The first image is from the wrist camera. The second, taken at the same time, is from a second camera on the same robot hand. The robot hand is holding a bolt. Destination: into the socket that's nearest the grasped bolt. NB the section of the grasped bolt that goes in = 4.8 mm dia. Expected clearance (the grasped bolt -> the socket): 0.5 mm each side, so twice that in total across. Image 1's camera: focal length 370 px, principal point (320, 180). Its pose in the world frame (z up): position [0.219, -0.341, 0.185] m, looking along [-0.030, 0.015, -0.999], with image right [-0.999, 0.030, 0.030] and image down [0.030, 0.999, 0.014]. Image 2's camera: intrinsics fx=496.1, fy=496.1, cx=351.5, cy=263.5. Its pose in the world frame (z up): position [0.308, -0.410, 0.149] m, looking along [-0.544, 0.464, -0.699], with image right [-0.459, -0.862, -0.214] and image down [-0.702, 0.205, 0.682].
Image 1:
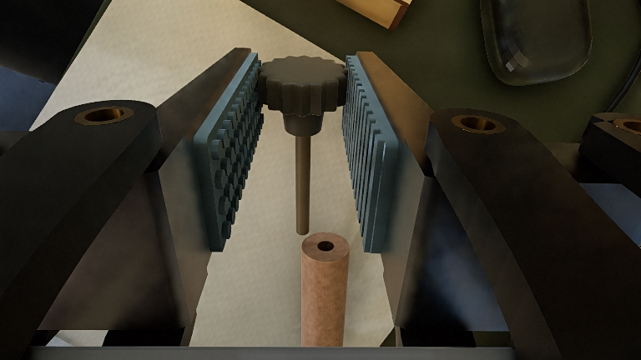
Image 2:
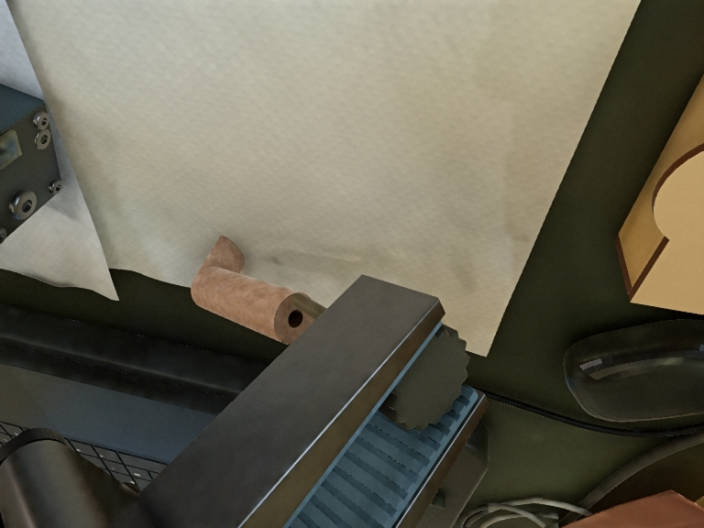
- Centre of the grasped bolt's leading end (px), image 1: (302, 231)
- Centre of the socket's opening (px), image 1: (325, 246)
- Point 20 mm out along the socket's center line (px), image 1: (327, 198)
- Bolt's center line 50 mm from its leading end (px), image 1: (303, 103)
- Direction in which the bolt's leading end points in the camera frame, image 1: [-0.03, 0.81, 0.59]
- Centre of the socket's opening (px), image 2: (295, 318)
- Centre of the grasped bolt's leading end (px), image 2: (296, 299)
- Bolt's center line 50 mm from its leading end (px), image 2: (403, 363)
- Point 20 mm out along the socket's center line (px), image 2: (336, 333)
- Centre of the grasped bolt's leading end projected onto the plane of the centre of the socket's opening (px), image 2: (287, 296)
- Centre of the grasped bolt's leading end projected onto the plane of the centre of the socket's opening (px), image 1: (302, 242)
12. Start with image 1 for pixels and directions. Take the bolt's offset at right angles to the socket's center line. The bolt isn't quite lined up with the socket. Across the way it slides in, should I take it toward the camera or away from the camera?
toward
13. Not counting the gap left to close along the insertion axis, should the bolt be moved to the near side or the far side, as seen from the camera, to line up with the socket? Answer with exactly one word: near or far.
near
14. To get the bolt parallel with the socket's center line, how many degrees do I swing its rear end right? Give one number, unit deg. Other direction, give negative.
-1
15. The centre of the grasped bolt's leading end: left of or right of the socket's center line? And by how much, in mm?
Left, 8.5 mm
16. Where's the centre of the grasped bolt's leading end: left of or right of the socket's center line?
Left
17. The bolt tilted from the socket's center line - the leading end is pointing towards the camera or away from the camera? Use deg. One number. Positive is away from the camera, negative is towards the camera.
+9
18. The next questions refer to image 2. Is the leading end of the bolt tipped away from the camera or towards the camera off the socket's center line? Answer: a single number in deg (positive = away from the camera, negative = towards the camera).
+4
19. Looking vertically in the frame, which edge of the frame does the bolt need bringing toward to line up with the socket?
The bottom edge
